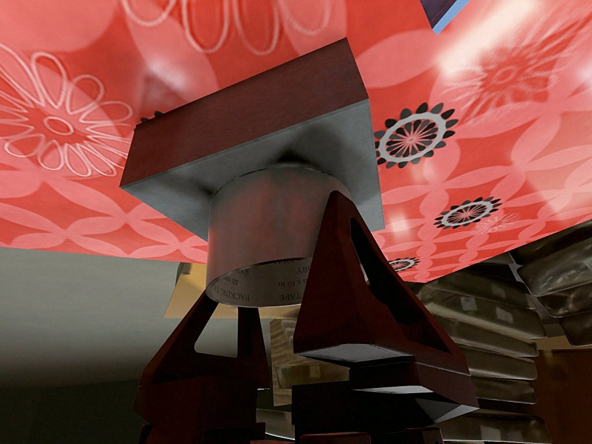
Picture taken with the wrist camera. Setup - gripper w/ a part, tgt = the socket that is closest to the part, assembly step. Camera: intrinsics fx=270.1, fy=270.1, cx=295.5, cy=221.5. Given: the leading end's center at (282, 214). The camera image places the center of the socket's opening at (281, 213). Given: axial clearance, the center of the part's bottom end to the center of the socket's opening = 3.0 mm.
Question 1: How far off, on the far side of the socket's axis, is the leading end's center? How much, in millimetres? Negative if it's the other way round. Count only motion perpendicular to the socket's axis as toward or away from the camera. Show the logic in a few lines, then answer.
Leading end at (282, 214), socket at (281, 213)
Gap along the axis ≈ 3.0 mm
Pushed straight in, it lands at (281, 209)
Its miss has a component of 3.1 px closer to the camera
Scale that way ≈ 0.87 px/mm
Offset = 3.1 / 0.87 = 3.6 mm
Answer: -3.6

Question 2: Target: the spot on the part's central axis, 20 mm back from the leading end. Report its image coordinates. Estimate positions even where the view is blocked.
(285, 244)

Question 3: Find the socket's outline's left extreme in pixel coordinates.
(211, 219)

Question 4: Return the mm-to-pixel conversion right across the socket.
1.6

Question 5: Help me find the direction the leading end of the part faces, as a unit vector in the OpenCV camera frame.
[-0.11, -0.87, 0.49]

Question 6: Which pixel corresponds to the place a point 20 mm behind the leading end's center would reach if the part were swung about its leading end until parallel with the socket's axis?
(284, 244)
